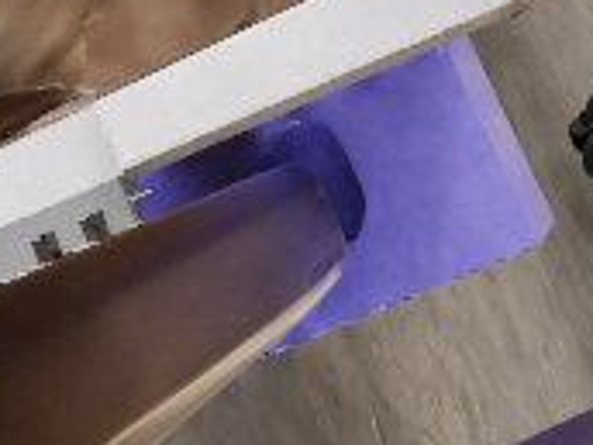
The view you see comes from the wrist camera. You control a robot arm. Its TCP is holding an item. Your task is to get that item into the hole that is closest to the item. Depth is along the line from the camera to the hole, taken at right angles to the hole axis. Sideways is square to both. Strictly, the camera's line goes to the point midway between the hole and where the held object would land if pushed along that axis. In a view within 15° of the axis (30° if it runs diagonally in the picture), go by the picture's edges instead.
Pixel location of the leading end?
(294, 229)
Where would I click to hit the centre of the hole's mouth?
(310, 186)
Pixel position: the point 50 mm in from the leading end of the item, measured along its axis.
(245, 259)
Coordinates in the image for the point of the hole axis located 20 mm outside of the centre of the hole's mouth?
(286, 199)
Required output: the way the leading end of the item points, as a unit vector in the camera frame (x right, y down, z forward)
[0.24, 0.10, 0.97]
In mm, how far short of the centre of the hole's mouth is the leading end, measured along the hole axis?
Unclear at this size: probably 0 to 18 mm. A closer look would help.
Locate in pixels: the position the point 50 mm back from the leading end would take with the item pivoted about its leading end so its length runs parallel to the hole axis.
(227, 270)
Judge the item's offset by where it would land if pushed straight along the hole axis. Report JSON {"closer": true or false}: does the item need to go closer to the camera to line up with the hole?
{"closer": true}
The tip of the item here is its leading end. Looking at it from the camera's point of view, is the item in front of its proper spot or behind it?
behind
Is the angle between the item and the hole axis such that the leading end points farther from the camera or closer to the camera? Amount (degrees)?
Farther, 5°
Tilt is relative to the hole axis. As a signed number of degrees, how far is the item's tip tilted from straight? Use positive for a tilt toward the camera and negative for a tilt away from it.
-5°
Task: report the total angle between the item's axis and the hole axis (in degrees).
5°
